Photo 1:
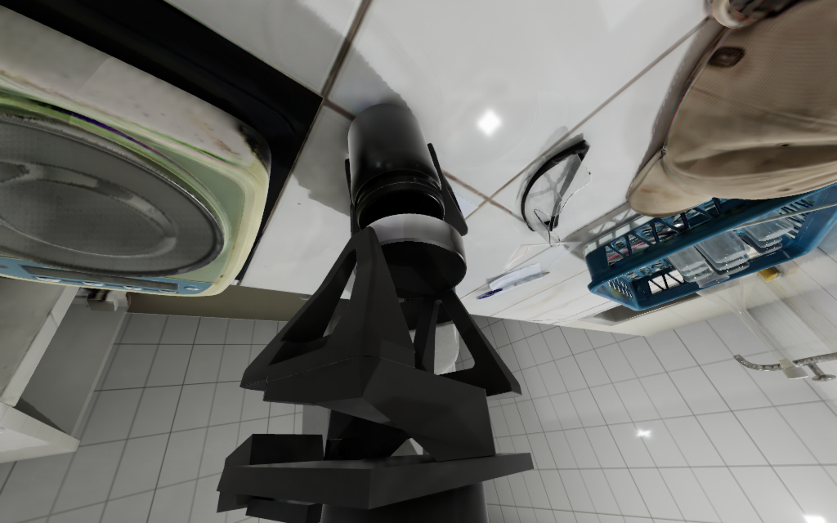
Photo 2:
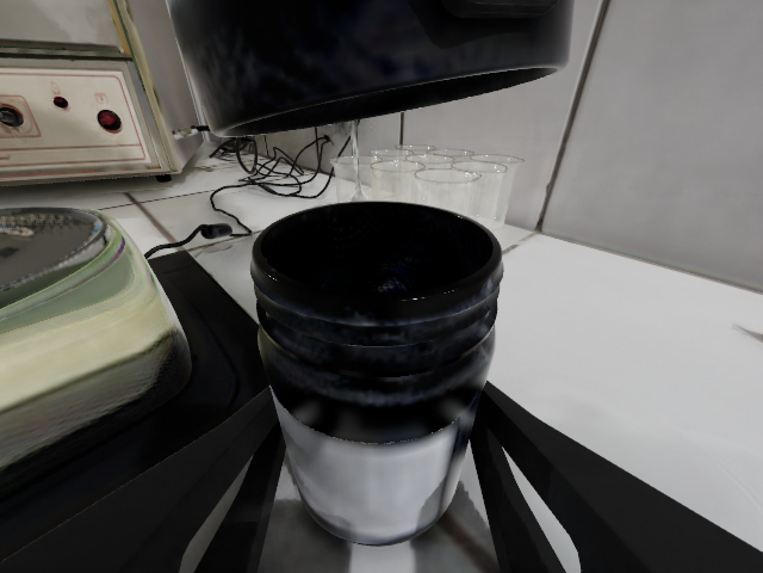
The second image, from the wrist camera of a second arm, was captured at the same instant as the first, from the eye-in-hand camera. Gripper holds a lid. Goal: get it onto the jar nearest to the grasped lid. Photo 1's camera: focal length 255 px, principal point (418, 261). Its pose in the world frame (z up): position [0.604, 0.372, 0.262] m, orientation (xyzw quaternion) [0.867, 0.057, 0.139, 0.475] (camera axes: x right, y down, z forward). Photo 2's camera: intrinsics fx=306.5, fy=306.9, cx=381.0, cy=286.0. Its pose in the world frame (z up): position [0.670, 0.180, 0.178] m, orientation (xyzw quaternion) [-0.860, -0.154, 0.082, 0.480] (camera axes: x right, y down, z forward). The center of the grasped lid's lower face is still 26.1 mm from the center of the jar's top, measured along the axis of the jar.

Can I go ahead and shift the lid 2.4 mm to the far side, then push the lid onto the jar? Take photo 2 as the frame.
No. That move goes the wrong way. Tilt the lid's rear end 10° right and 5° to the near side, pivoting on its leading end. Move the lid 2.4 mm to the near side. Then guide it straight on.
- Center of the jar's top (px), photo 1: (402, 221)
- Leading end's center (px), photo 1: (410, 251)
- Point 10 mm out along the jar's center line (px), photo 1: (405, 233)
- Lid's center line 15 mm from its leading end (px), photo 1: (410, 272)
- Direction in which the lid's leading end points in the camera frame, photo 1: [-0.01, -0.82, 0.57]
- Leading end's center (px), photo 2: (382, 108)
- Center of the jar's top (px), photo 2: (377, 233)
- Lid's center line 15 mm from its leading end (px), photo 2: (369, 14)
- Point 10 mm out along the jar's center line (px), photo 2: (377, 191)
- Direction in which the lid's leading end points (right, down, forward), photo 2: [0.16, 0.88, 0.45]
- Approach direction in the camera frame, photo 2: [-0.01, 0.85, 0.53]
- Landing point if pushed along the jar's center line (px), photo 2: (381, 230)
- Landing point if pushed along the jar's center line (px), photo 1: (403, 219)
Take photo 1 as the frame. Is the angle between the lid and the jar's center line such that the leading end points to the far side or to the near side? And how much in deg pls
Far side, 5°
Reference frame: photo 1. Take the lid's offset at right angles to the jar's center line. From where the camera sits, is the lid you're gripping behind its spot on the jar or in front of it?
In front
